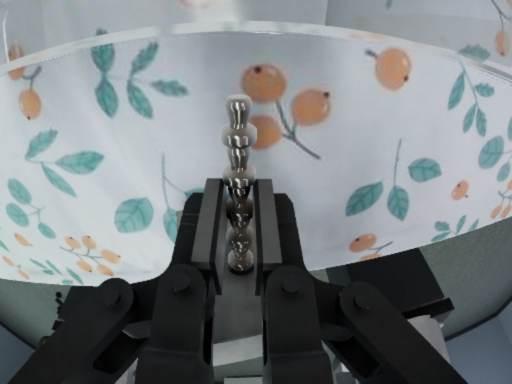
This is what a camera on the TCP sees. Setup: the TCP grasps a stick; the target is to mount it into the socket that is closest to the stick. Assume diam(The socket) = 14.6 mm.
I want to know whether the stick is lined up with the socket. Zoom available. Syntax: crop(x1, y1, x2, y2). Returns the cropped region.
crop(210, 200, 320, 310)
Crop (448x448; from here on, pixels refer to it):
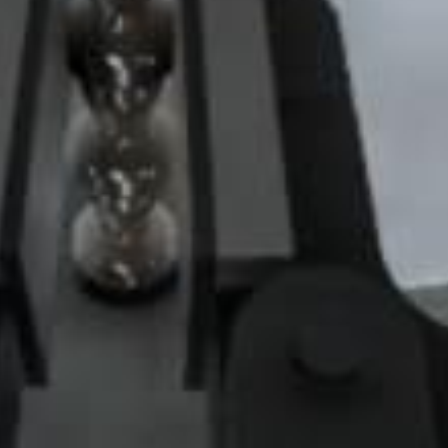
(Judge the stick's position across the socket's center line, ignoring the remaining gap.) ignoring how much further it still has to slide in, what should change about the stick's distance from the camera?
make it farther
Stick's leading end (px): (125, 254)
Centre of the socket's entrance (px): (126, 260)
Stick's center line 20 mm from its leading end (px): (122, 139)
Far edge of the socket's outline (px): (125, 216)
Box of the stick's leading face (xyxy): [76, 217, 175, 294]
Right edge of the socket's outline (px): (186, 259)
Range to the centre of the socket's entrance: 12.8 cm
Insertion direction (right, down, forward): [-0.02, 0.81, 0.58]
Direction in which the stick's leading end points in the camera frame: [-0.03, 0.81, 0.59]
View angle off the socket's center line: 38°
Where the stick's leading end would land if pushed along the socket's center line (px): (126, 270)
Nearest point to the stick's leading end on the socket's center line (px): (126, 244)
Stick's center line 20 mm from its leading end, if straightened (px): (122, 137)
